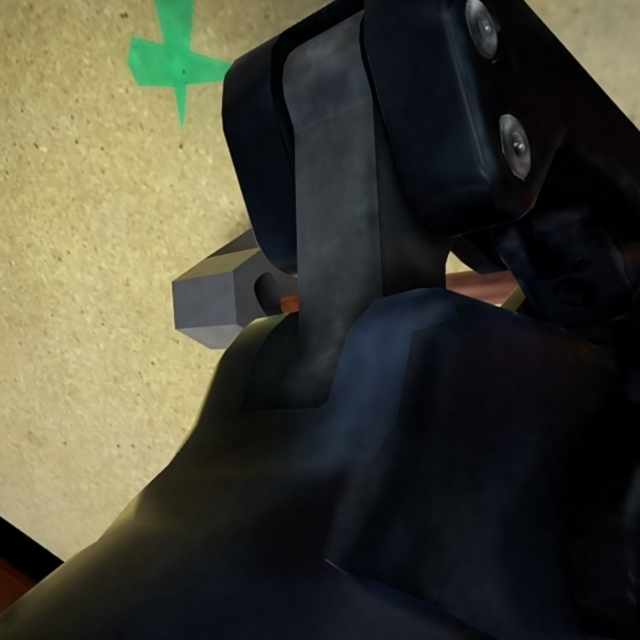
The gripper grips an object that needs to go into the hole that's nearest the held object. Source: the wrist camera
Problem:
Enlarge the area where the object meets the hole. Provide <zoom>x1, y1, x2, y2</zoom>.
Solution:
<zoom>210, 240, 360, 390</zoom>
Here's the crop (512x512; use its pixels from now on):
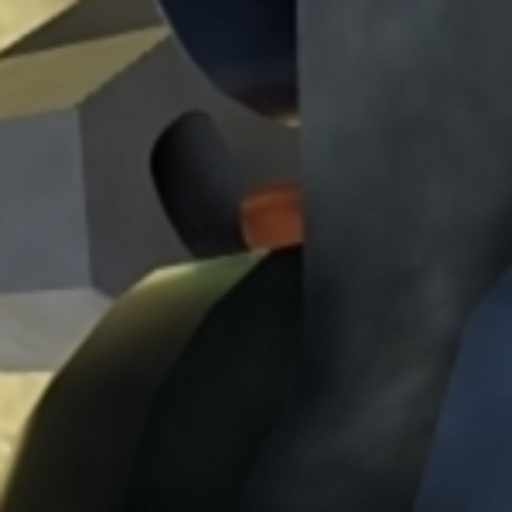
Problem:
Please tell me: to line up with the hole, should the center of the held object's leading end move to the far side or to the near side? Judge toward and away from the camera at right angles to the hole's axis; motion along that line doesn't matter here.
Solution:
Near side
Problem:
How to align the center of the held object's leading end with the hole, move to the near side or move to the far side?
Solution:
Near side
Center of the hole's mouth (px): (203, 193)
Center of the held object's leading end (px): (254, 237)
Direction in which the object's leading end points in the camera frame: [-0.62, 0.05, 0.78]
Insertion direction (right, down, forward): [-0.69, 0.05, 0.72]
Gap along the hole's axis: 3 mm
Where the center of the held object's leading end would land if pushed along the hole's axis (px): (239, 239)
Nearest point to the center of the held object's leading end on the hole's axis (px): (218, 191)
